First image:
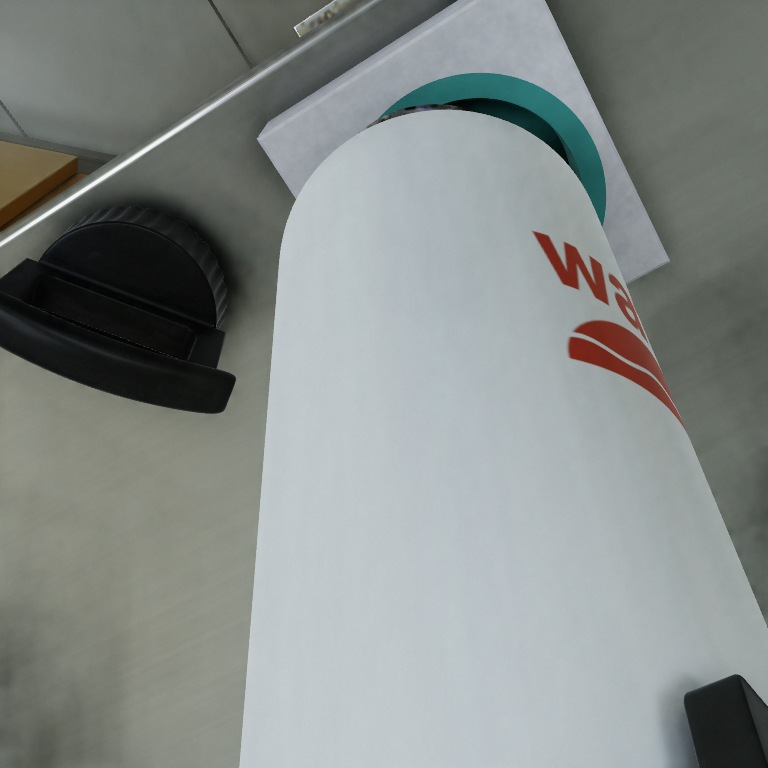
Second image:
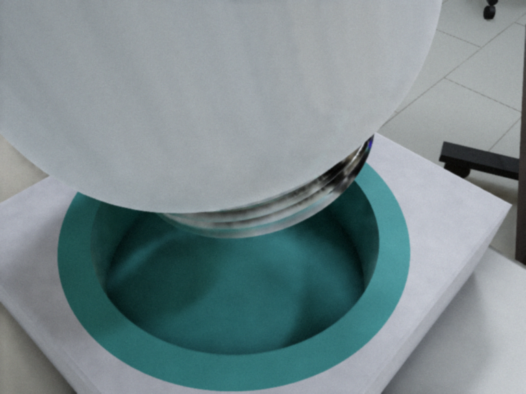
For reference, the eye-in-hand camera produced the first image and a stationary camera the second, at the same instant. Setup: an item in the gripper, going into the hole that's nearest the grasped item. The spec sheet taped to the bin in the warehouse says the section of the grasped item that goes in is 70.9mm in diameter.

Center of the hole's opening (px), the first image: (474, 210)
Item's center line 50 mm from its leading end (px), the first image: (443, 291)

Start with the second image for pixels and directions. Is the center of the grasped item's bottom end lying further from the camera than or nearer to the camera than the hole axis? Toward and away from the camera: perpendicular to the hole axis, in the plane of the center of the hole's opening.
Further

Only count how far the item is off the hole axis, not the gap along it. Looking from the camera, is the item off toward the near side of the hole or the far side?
Far side
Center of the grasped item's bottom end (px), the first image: (428, 197)
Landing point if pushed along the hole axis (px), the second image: (250, 174)
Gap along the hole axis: 13.6 mm
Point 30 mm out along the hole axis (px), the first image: (483, 236)
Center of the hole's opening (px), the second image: (236, 221)
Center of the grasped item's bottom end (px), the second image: (251, 136)

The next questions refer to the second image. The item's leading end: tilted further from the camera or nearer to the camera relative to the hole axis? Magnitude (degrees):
Further, 7.0°

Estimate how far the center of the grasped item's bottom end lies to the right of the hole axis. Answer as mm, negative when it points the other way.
3.4
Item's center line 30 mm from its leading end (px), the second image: (217, 41)
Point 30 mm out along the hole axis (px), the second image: (236, 129)
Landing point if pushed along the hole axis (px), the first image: (426, 186)

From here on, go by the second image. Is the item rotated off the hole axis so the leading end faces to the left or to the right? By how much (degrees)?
Right, 14.9°

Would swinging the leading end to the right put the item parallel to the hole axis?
No

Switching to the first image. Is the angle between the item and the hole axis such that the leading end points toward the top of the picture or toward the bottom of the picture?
Up

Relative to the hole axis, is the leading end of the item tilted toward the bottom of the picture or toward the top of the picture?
Up
